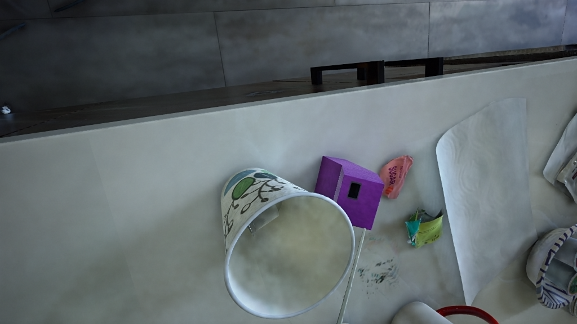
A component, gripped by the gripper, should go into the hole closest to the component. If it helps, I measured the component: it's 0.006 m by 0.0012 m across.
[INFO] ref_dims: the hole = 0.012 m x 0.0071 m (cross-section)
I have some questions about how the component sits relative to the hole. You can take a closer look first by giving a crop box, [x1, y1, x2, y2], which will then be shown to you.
[300, 160, 420, 280]
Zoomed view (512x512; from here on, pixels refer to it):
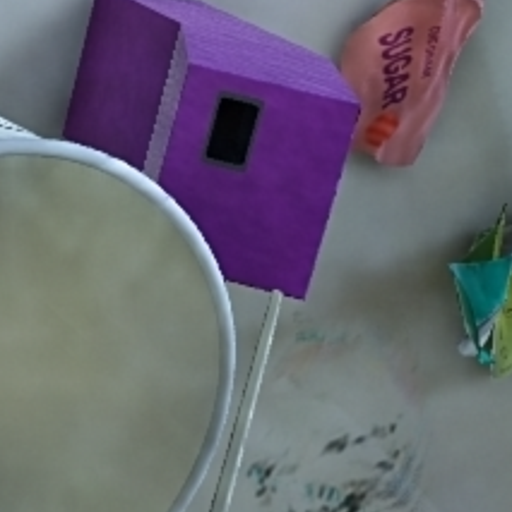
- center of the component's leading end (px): (273, 307)
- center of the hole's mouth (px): (232, 131)
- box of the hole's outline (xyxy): [205, 96, 259, 166]
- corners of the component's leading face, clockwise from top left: (273, 285), (283, 287), (274, 330), (264, 327)
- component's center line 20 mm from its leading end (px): (256, 371)
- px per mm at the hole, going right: 5.5
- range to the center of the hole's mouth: 24.6 cm
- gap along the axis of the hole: 79.0 mm
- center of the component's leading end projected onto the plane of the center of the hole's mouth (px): (228, 139)

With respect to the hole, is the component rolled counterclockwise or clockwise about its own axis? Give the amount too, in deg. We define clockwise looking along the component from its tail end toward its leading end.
4° counterclockwise

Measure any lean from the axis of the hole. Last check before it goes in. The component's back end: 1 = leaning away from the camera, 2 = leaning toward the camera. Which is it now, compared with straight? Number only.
2

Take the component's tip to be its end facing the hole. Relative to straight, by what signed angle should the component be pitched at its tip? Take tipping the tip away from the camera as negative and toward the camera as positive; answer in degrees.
+5°

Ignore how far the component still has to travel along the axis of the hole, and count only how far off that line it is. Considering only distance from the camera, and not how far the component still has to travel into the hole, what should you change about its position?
Move it closer to the camera
